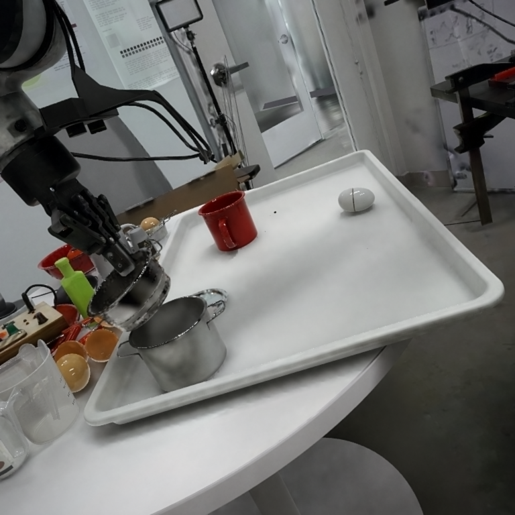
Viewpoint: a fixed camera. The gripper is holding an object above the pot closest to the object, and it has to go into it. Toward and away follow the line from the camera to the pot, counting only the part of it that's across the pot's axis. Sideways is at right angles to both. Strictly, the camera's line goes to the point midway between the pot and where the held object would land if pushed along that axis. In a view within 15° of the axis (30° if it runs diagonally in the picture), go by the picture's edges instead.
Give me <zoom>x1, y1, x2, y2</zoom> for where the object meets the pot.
<zoom>70, 210, 230, 370</zoom>
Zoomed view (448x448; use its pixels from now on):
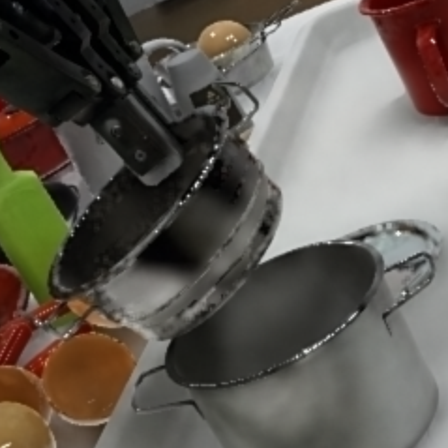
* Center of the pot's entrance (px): [274, 308]
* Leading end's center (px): [215, 263]
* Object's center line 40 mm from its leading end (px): [143, 204]
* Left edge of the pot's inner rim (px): [172, 365]
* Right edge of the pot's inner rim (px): [371, 253]
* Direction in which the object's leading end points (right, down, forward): [0.62, 0.64, 0.45]
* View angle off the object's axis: 69.0°
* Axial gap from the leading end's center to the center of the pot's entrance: 17 mm
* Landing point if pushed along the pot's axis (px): [233, 295]
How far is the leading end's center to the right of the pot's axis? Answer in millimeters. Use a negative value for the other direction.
-12
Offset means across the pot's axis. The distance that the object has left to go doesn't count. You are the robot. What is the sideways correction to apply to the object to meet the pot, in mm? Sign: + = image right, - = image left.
+12 mm
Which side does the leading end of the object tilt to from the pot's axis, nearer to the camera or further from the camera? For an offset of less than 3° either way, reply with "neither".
neither
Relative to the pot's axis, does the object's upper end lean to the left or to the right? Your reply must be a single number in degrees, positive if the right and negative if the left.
-19.4
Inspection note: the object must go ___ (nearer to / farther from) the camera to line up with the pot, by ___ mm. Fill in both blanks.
Nearer to, 32 mm
